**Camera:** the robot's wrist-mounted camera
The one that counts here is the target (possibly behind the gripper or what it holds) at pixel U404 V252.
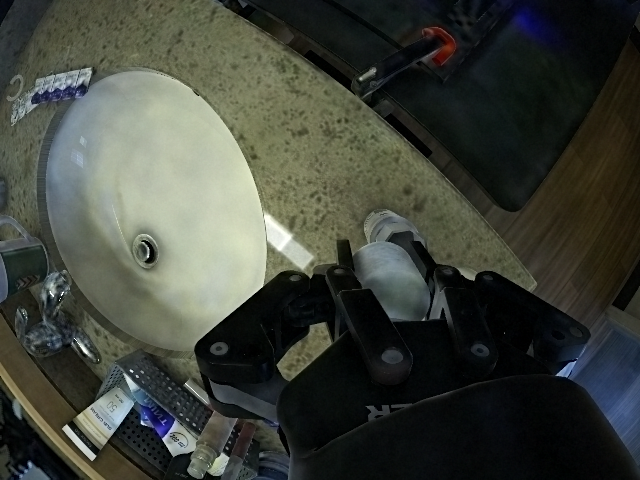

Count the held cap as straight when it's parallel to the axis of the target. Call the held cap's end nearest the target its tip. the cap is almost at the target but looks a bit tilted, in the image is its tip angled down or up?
its tip is angled up.
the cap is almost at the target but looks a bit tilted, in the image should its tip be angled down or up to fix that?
its tip should be angled down.
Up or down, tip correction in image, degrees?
Down 10°
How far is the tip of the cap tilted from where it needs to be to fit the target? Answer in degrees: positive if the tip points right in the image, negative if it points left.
-3°
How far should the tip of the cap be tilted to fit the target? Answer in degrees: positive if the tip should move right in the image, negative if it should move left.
+3°
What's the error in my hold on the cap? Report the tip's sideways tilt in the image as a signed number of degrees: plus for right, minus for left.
-3°
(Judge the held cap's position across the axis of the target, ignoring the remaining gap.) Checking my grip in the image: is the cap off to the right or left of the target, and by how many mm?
Left, 16 mm
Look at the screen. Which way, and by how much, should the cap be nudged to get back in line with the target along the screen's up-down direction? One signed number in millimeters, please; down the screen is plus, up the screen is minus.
-6 mm
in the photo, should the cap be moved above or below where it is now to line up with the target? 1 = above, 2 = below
1
